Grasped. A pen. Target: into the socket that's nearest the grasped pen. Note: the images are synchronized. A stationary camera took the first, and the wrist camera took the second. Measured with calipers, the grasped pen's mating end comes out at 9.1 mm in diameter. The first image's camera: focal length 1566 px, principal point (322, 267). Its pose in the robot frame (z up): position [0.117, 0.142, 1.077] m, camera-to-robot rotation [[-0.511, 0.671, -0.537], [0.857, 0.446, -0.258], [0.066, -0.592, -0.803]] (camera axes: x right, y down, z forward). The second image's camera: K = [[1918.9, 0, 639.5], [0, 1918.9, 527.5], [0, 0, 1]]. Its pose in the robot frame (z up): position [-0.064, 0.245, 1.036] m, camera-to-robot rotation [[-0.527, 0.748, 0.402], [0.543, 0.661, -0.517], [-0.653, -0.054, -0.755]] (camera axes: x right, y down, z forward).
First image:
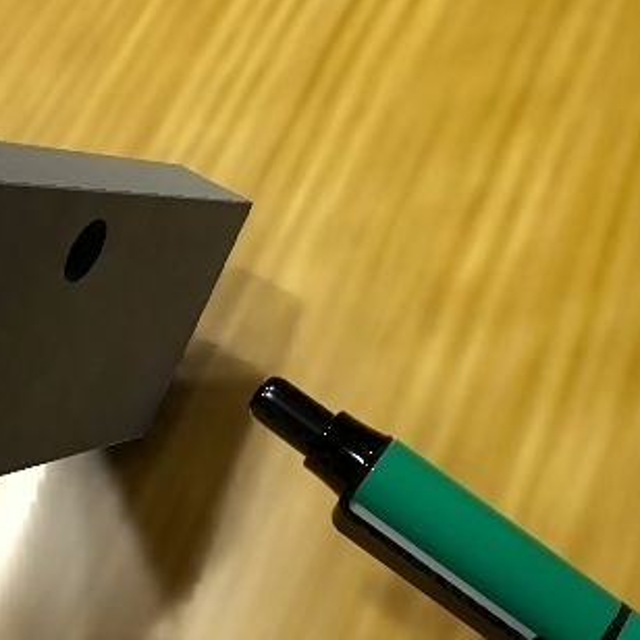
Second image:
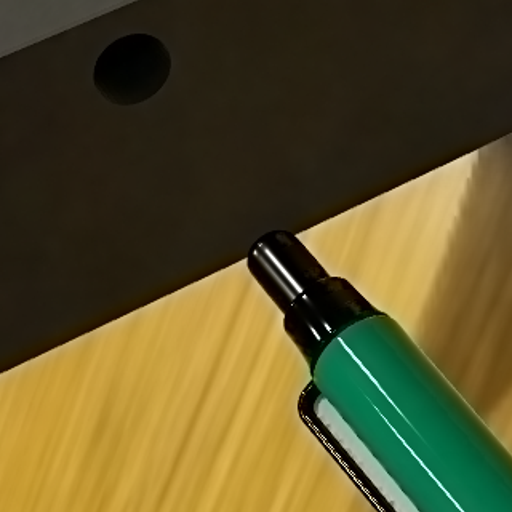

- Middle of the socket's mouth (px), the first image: (85, 250)
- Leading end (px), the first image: (258, 390)
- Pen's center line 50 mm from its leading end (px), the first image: (573, 620)
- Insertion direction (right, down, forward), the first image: [-0.86, -0.45, 0.26]
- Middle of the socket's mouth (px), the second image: (132, 69)
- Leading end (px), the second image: (265, 245)
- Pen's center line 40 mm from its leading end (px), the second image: (471, 490)
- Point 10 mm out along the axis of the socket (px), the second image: (167, 116)
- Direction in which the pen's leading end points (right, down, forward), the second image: [-0.62, -0.70, 0.36]
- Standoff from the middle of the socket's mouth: 29.8 mm
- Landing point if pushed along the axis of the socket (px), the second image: (157, 102)
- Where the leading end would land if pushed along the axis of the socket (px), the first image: (73, 289)
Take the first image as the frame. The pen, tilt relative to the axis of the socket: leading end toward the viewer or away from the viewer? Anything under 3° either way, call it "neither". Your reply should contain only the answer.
Toward
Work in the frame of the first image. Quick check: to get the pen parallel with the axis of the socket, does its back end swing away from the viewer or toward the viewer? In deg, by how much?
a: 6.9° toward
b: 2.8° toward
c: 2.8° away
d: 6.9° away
a
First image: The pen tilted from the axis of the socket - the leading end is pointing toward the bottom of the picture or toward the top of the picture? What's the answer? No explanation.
Up
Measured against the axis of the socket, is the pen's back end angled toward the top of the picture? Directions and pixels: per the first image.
No
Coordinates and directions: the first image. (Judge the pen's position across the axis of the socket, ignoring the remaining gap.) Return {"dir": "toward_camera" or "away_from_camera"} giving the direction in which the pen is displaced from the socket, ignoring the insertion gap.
{"dir": "away_from_camera"}
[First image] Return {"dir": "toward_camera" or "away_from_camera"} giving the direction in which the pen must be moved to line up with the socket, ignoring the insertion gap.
{"dir": "toward_camera"}
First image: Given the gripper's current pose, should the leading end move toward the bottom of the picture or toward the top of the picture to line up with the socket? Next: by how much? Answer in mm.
Up, 5.3 mm
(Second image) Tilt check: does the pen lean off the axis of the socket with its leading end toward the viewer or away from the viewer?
Toward
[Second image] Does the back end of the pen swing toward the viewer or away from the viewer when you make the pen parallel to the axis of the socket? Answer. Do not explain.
Toward
